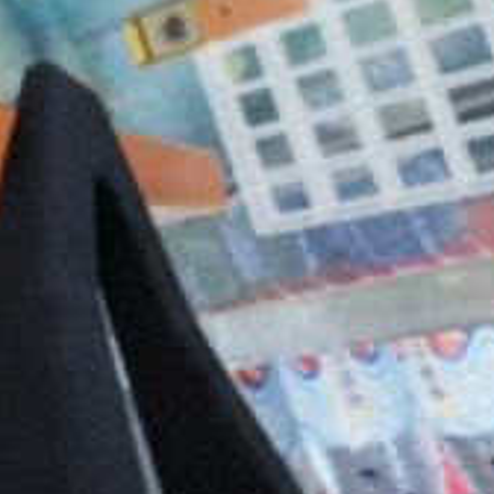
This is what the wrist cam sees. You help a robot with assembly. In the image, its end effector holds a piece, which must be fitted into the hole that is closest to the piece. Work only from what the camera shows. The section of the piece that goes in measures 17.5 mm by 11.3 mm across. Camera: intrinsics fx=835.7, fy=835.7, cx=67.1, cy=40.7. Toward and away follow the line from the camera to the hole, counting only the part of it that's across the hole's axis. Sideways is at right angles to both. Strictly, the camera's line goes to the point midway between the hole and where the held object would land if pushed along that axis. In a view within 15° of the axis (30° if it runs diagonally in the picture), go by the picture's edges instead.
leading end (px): (182, 189)
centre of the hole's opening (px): (309, 97)
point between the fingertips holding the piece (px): (2, 97)
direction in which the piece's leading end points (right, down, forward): [0.49, 0.19, 0.85]
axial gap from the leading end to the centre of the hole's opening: 83 mm
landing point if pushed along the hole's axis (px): (312, 108)
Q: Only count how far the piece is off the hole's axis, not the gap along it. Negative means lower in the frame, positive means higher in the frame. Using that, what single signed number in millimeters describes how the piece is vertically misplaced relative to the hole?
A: -3 mm
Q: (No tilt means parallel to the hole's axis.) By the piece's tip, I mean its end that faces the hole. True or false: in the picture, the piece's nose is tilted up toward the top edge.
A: False
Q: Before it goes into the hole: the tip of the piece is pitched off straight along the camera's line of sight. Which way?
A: Away from the lens
